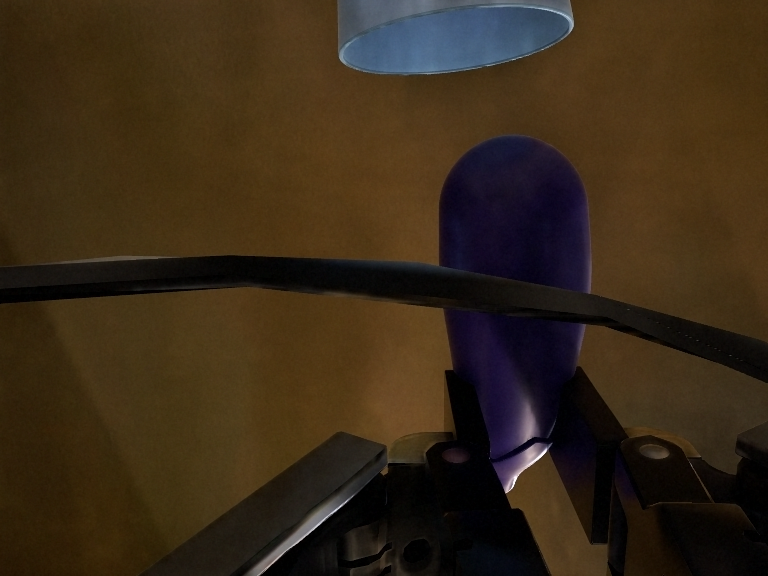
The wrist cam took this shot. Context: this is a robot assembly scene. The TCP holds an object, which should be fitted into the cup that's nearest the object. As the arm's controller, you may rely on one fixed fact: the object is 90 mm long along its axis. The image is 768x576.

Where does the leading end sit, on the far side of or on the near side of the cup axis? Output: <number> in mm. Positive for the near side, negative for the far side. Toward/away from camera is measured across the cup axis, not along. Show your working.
Leading end at (509, 136), cup at (454, 45)
Gap along the axis ≈ 21.0 mm
Pushed straight in, it lands at (498, 28)
Its miss has a component of 10.1 px to the near side
Scale that way ≈ 1.32 px/mm
Offset = 10.1 / 1.32 = 7.7 mm
Answer: +7.7

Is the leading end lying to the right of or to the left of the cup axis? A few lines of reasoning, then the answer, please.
Leading end at (509, 136), cup at (454, 45)
Gap along the axis ≈ 21.0 mm
Pushed straight in, it lands at (498, 28)
Its miss has a component of 45.5 px right
Scale that way ≈ 5.01 px/mm
Offset = 45.5 / 5.01 = 9.1 mm
Answer: right

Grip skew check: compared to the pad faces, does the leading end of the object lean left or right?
left

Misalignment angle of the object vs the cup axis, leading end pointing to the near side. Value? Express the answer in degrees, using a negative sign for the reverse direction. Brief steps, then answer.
If it were straight, the object would be seen about 83° from end-on
It's seen about 101° from end-on
Its back end leans 101 - 83 = 18° to the far side, so its leading end points to the near side
Answer: +18

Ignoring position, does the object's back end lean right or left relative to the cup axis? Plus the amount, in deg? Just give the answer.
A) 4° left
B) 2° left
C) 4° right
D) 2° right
A

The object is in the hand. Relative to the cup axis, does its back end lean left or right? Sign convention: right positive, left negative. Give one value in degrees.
-4

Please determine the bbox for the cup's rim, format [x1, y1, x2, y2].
[344, 7, 569, 73]

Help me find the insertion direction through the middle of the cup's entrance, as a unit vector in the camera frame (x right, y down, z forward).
[-0.11, -0.99, -0.05]

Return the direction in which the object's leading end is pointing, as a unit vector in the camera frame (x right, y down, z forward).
[-0.08, -0.92, -0.37]

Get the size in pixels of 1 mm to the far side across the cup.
1.2
